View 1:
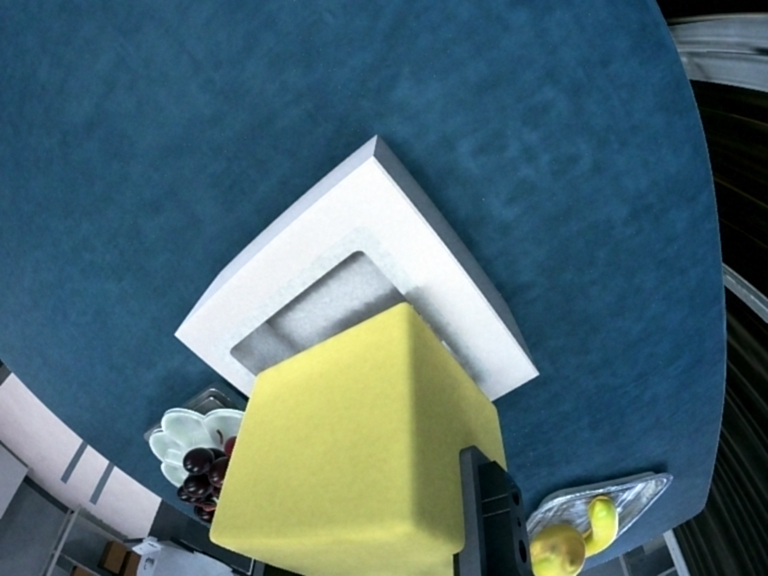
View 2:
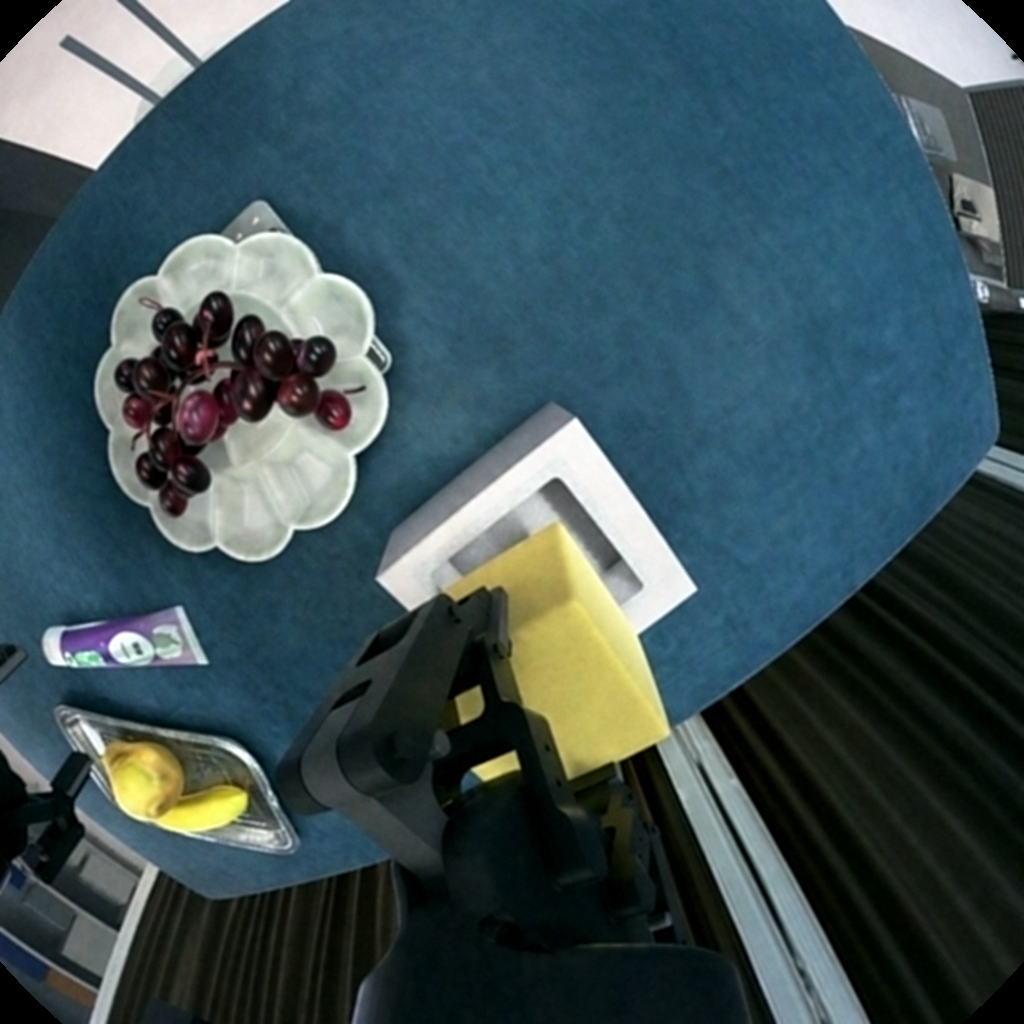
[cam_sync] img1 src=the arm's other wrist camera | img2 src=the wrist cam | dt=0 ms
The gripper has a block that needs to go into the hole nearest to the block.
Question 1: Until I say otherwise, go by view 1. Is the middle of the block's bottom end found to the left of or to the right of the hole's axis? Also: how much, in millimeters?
Right, 13 mm

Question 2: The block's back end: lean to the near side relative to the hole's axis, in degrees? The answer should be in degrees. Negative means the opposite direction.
-8

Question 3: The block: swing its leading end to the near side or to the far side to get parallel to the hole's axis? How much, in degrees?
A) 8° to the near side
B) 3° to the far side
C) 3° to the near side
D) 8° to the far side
D

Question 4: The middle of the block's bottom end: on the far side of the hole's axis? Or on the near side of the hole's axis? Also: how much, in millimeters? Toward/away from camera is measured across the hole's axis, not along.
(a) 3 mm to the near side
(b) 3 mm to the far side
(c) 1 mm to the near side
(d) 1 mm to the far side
b

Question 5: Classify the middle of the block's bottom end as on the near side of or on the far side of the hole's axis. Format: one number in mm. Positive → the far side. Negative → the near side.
3

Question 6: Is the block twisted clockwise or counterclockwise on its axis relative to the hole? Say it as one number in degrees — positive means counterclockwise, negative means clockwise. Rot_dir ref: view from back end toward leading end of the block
-4

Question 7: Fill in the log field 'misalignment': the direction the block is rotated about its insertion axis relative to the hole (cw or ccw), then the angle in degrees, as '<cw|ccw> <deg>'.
cw 4
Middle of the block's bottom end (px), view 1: x=379, y=393
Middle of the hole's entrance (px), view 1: x=349, y=366
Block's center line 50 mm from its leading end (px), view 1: x=371, y=514
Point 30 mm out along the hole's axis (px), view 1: x=342, y=423
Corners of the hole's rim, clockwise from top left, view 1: x=225, y=352, x=360, y=247, x=475, y=376, x=343, y=443
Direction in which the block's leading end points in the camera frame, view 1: [0.04, -0.61, 0.79]
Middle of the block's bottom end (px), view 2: x=534, y=617
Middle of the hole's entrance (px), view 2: x=541, y=582
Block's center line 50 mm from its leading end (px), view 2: x=535, y=686
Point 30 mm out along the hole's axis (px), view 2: x=552, y=617
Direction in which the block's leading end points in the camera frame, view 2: [0.03, -0.31, 0.95]
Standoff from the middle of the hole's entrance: 10 mm
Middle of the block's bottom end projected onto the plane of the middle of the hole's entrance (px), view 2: x=531, y=606
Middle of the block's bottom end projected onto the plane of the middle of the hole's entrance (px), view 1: x=379, y=375

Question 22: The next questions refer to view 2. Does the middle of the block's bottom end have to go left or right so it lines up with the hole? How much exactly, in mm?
Right, 8 mm

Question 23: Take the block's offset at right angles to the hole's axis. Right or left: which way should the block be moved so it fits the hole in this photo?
right

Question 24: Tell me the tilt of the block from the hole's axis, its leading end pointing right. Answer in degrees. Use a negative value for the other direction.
7

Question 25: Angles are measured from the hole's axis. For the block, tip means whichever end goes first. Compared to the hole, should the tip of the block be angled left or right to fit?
Left.
